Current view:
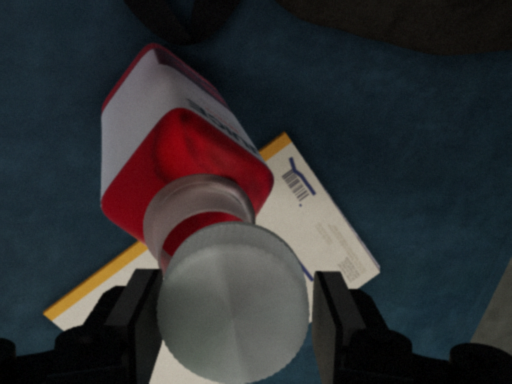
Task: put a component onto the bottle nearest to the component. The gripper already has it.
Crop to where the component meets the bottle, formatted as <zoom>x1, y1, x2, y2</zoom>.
<zoom>90, 80, 370, 360</zoom>
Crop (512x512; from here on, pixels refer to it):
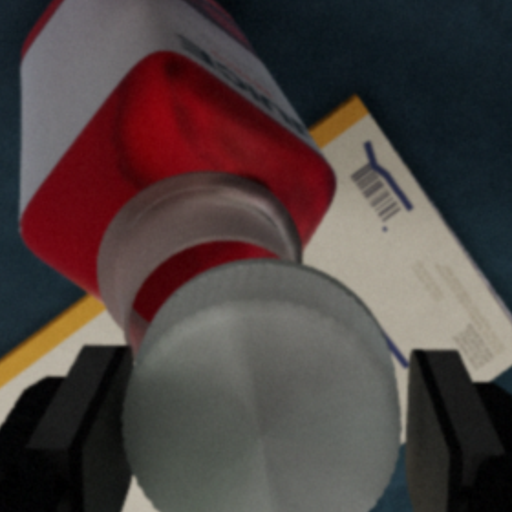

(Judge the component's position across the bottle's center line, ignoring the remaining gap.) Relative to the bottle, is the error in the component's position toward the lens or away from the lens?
Toward the lens

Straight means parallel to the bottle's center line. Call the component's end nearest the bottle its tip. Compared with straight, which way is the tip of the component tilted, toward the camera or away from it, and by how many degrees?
Away from the camera, 15°

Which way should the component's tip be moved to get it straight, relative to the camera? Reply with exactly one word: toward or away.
toward

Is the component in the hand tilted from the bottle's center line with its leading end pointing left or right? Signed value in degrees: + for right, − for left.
+10
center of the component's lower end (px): [266, 380]
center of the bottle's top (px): [219, 320]
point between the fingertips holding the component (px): [269, 421]
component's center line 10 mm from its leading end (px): [264, 408]
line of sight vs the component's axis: 24°
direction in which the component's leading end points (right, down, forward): [-0.01, -0.25, 0.97]
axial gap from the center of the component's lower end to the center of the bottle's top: 24 mm
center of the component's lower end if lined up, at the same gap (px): [245, 399]
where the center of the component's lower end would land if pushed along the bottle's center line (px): [237, 304]
